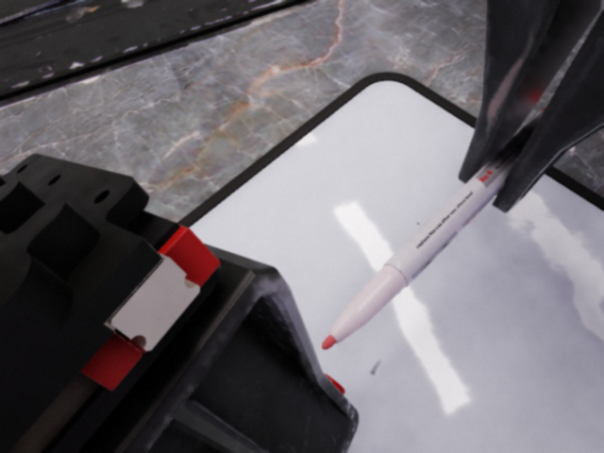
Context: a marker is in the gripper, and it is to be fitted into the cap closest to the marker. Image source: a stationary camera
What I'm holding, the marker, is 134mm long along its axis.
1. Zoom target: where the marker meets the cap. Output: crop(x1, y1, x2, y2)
crop(210, 220, 410, 420)
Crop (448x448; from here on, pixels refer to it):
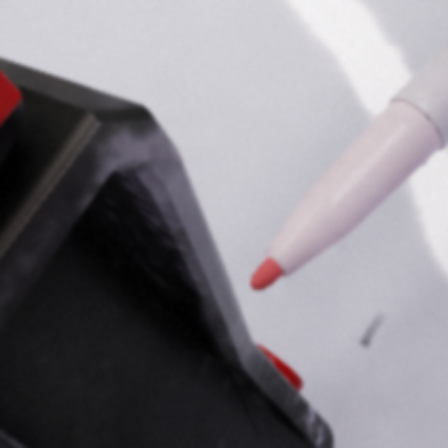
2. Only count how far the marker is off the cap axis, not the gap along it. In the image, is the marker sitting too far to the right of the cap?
No
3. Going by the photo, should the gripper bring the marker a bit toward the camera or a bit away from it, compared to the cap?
A bit away from the camera, 4 mm.
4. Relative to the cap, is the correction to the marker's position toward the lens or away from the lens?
Away from the lens
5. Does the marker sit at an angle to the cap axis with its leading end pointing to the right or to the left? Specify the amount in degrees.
left, 10°
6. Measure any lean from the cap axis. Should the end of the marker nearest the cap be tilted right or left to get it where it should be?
right
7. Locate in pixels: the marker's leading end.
[252, 288]
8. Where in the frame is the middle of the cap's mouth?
[270, 359]
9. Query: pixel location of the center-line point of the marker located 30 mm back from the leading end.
[402, 137]
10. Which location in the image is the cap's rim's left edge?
[242, 339]
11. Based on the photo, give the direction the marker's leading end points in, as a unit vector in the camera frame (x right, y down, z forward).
[-0.71, 0.61, -0.35]
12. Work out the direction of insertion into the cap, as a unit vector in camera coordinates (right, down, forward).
[-0.58, 0.72, -0.37]
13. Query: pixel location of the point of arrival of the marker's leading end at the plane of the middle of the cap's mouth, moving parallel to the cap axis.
[228, 322]
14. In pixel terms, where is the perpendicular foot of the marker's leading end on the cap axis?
[293, 325]
